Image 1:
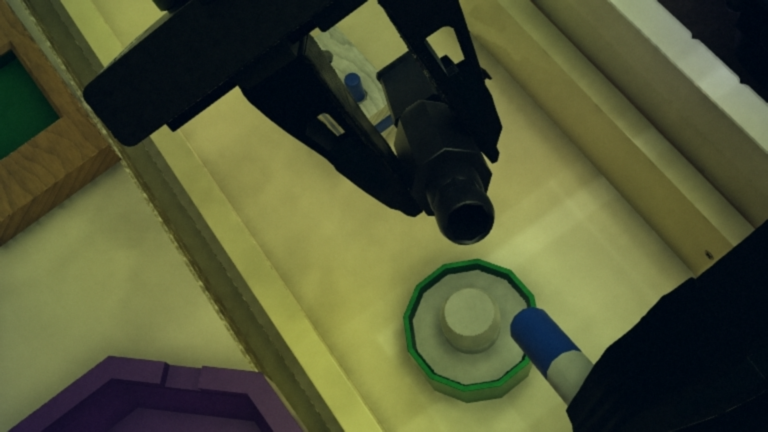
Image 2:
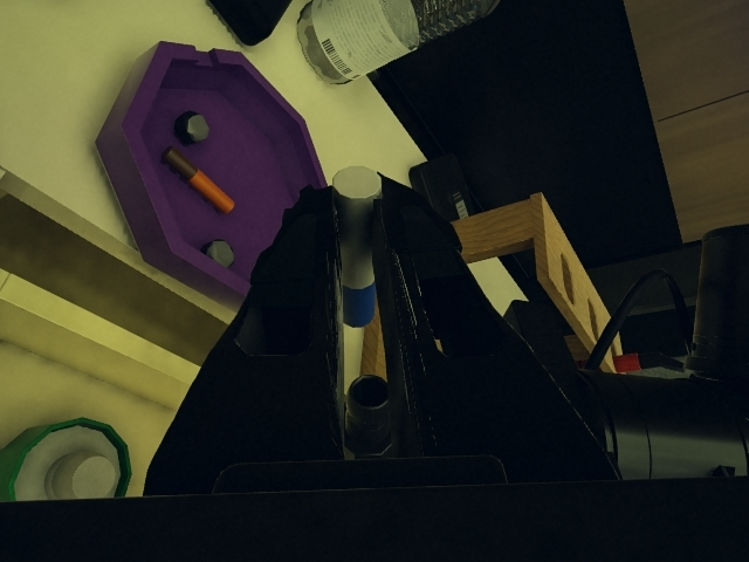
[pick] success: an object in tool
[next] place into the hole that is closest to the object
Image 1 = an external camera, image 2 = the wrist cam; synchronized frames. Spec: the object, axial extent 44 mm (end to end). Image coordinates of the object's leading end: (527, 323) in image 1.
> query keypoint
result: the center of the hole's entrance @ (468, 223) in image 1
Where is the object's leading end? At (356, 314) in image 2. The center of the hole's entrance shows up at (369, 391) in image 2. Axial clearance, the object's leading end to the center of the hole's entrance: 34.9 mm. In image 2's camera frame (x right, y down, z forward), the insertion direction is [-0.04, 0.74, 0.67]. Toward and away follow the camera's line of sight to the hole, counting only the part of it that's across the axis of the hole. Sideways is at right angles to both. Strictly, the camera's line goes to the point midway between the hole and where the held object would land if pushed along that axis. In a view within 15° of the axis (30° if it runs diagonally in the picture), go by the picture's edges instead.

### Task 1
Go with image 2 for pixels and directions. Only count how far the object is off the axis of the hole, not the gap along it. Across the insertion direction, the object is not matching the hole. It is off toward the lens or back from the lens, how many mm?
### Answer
Toward the lens, 2.2 mm.
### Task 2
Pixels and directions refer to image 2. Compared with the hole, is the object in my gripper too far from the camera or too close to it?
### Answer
It's too close to the camera.
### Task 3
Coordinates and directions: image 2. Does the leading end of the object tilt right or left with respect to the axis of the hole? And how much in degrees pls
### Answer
0.5° right
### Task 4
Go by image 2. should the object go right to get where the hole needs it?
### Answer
yes
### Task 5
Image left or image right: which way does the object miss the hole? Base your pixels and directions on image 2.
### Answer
Image left
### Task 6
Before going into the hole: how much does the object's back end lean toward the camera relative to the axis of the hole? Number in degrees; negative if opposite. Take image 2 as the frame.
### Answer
11.1
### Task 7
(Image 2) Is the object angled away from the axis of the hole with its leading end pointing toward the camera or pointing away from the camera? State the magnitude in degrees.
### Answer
11.1° away
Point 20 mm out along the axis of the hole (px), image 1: (489, 272)
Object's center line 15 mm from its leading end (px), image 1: (562, 364)
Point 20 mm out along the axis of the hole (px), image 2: (372, 347)
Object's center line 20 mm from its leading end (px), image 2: (356, 264)
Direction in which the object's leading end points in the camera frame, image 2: [-0.03, 0.59, 0.80]
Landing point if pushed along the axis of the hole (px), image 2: (354, 396)
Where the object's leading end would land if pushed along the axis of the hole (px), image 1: (485, 232)
